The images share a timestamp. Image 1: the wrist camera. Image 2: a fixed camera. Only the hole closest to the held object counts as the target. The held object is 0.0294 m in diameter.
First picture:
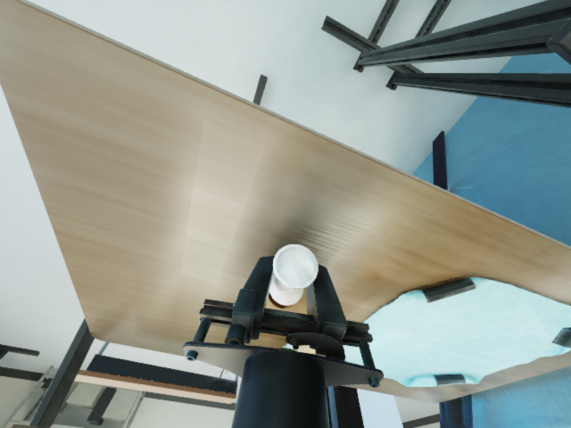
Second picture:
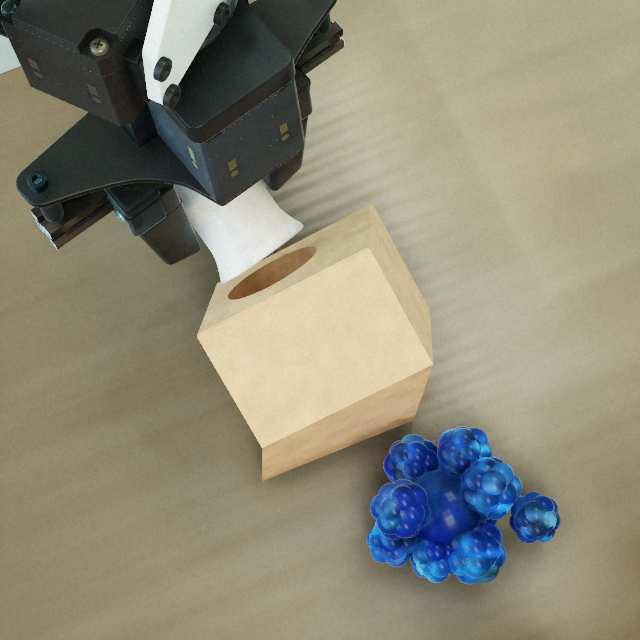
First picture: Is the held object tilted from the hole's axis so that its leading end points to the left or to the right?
right
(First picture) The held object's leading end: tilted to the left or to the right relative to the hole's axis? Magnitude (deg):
right, 3 deg
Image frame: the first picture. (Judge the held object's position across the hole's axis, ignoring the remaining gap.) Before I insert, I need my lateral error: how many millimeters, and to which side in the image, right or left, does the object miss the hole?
0.9 mm, right
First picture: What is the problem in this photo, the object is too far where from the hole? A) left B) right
B
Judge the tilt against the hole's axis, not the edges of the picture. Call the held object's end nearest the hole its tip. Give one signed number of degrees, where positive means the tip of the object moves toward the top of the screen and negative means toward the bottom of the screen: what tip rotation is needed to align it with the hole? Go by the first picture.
10
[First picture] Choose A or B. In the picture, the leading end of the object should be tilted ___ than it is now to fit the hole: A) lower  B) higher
B
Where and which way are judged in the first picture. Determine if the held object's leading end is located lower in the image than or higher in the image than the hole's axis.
higher
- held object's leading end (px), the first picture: (286, 286)
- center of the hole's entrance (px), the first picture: (284, 289)
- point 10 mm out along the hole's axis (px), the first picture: (286, 288)
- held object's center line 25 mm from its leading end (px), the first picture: (290, 277)
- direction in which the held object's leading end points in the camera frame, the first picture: [-0.11, 0.57, 0.81]
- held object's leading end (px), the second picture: (263, 255)
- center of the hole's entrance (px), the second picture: (272, 272)
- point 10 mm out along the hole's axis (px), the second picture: (255, 243)
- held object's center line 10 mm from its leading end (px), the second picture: (243, 227)
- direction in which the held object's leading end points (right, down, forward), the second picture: [0.58, 0.81, 0.10]
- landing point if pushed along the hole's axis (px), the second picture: (272, 271)
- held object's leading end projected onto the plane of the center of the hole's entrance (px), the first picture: (285, 287)
